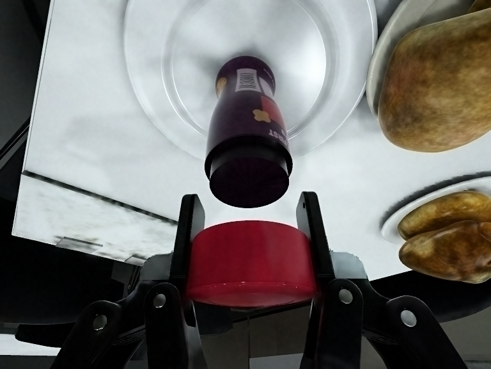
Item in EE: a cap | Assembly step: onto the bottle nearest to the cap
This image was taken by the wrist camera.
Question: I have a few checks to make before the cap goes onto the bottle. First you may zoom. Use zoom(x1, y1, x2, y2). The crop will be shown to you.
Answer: zoom(130, 90, 370, 330)
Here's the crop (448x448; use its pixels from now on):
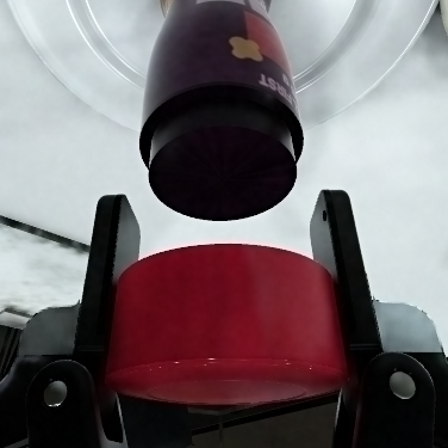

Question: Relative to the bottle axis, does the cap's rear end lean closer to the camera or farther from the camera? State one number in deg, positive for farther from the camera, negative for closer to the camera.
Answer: 5

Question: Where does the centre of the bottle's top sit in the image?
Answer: (222, 179)

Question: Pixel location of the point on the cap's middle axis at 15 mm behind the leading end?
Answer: (225, 356)

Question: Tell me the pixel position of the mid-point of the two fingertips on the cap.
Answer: (223, 201)

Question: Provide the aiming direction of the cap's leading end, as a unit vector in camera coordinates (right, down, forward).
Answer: [0.00, -0.83, 0.56]

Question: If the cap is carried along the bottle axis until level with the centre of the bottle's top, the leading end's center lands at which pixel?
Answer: (220, 180)

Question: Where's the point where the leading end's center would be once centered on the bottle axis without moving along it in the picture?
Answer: (227, 288)
